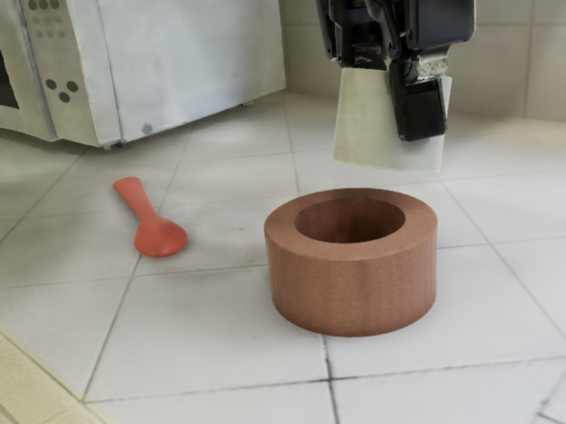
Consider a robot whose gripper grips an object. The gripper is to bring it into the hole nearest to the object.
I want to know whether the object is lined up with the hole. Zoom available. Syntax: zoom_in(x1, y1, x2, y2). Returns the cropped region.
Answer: zoom_in(200, 0, 510, 310)
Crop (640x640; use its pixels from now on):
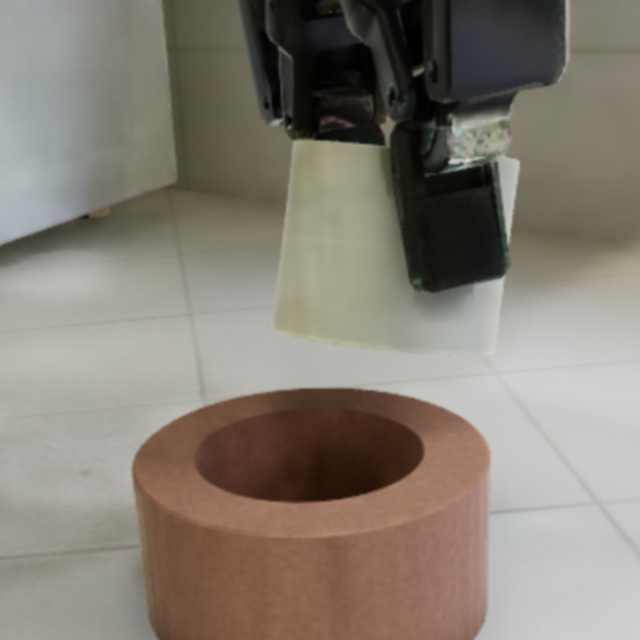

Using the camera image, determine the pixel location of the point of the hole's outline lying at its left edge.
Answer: (194, 454)

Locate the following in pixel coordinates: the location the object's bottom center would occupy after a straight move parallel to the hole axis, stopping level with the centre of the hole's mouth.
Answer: (382, 416)

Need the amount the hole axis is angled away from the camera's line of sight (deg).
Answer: 66°

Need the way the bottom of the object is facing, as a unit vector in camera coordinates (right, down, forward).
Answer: [-0.10, 0.98, 0.17]

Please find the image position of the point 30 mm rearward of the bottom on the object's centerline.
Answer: (395, 223)

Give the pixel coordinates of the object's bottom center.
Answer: (381, 341)

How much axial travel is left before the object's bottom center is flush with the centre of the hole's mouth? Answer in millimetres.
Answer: 21.3 mm

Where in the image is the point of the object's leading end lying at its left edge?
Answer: (271, 329)

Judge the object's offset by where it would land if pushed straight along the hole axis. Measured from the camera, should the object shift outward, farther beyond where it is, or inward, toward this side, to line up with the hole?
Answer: Inward

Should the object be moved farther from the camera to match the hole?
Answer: No

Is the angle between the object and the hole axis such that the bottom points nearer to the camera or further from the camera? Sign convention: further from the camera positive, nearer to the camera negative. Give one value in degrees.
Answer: -15

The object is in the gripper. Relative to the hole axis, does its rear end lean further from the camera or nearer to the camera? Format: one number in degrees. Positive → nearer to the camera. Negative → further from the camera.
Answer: -15

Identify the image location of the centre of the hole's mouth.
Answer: (307, 451)

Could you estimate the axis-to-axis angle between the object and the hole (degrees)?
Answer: 17°

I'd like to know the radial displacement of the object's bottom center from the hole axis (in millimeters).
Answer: 28.4 mm
